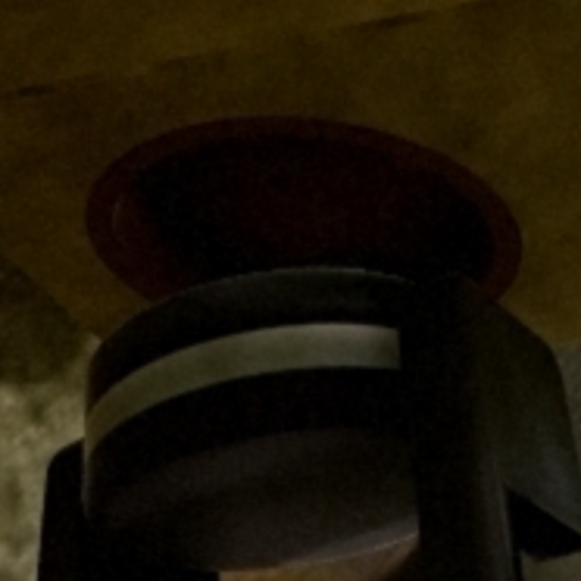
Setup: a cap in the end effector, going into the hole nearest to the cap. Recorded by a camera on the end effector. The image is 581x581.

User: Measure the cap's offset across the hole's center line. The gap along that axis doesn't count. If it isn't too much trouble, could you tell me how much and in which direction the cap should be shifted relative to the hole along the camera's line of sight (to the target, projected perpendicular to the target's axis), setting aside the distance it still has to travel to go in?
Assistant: 2 mm toward the camera
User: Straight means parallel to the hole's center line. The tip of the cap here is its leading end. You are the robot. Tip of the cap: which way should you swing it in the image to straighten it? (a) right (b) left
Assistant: a
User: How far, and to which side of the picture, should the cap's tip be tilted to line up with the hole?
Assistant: 11.7° to the right
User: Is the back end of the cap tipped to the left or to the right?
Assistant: right
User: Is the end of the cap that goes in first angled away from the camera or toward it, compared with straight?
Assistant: away
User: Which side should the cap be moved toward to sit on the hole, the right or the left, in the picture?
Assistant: right
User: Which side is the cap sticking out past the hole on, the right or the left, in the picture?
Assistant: left
